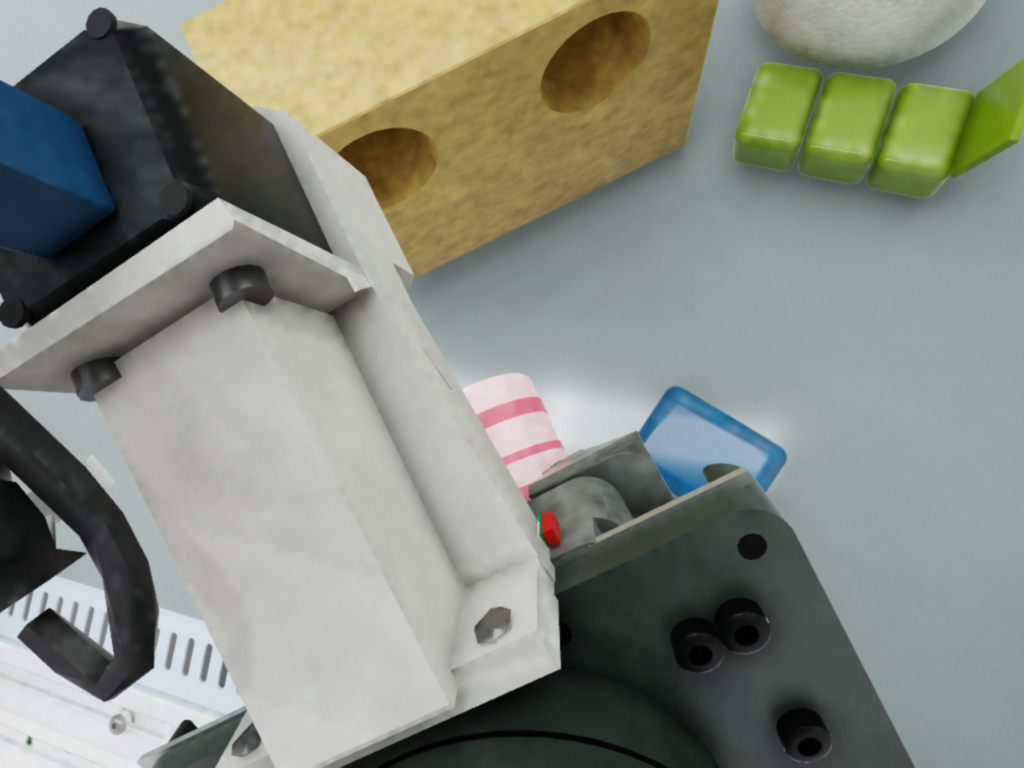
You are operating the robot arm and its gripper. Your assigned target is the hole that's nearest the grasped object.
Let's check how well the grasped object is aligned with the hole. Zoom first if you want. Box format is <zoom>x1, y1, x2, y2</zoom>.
<zoom>40, 30, 650, 640</zoom>
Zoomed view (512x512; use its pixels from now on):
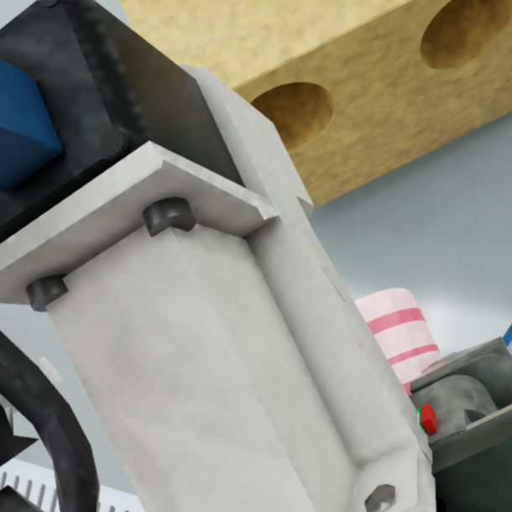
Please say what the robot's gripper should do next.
It's lined up and straight, so guide it straight in.
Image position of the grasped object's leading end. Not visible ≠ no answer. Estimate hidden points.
(367, 307)
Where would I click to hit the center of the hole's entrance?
(286, 120)
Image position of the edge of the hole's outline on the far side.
(298, 146)
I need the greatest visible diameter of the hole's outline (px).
102
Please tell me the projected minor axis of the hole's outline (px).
63
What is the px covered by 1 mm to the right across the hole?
2.7
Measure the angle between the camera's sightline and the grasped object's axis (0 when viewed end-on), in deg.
75
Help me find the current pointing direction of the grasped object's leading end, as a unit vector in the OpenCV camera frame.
[-0.40, -0.88, 0.26]
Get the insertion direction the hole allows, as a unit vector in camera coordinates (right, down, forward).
[-0.42, -0.88, 0.24]
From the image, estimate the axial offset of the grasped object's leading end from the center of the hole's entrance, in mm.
78.8
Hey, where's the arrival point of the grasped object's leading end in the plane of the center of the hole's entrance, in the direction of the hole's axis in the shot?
(283, 124)
